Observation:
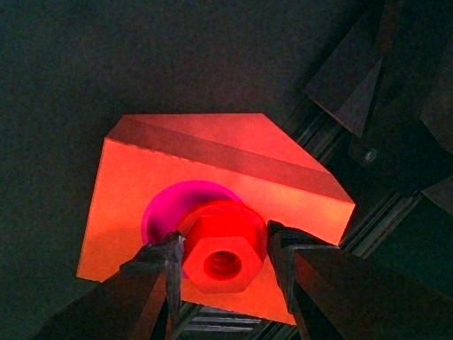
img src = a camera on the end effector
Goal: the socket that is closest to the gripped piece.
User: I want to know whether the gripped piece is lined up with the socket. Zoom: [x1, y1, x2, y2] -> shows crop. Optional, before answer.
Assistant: [120, 80, 380, 340]
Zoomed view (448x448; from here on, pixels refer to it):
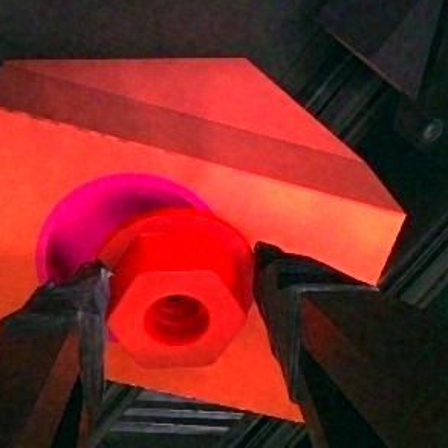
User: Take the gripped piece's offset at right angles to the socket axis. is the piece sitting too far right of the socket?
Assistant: yes
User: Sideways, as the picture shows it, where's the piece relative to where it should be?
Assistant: Too far right
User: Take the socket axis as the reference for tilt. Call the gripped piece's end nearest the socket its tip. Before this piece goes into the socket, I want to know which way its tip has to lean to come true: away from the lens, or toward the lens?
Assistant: Away from the lens
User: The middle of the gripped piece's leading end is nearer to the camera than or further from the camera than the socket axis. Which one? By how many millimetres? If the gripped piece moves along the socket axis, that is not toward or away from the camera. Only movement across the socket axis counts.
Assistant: Nearer, 2.8 mm
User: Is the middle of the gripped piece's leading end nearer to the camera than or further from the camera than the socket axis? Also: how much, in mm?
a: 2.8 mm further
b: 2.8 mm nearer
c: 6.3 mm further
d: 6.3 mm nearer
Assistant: b
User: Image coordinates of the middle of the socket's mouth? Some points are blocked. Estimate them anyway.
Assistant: [132, 262]
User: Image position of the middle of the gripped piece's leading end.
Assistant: [173, 276]
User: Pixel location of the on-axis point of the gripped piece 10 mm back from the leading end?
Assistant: [175, 309]
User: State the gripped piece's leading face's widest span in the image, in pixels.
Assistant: 167 px
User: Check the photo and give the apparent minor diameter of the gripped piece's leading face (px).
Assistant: 132 px
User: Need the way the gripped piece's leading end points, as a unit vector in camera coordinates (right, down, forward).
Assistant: [-0.05, -0.48, 0.88]
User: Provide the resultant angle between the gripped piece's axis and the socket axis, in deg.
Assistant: 9 degrees
